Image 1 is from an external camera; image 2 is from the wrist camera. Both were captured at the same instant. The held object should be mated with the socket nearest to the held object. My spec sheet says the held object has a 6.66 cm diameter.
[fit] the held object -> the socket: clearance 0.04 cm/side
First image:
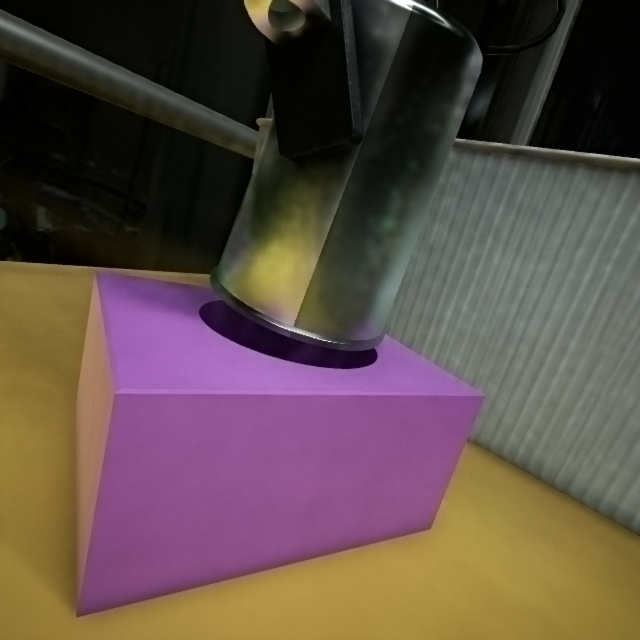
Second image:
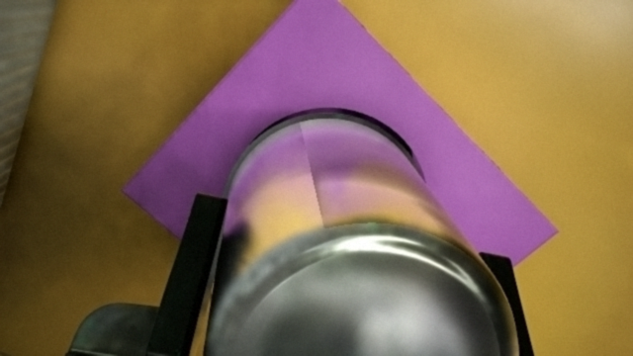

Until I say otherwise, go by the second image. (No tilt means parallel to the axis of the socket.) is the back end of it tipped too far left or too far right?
right
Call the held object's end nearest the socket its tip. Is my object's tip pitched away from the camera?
Yes.
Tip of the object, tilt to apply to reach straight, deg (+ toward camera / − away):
7°
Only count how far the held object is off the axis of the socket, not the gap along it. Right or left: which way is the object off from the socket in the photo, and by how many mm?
Left, 0.8 mm
